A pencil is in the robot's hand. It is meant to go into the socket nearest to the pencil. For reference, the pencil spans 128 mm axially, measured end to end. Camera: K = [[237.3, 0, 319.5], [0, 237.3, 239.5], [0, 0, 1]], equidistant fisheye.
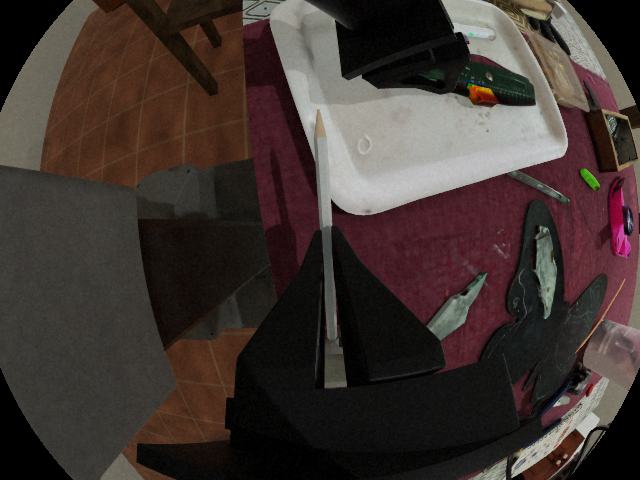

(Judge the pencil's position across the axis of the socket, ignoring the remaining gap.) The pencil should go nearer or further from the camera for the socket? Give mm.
Nearer, 4 mm.
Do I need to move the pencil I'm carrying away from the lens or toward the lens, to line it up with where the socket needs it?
I need to move it toward the lens.
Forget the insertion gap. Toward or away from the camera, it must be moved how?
Toward the camera
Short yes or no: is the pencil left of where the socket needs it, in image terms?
Yes
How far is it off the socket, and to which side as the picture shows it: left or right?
7 mm to the left
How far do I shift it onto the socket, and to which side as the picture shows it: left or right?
7 mm to the right
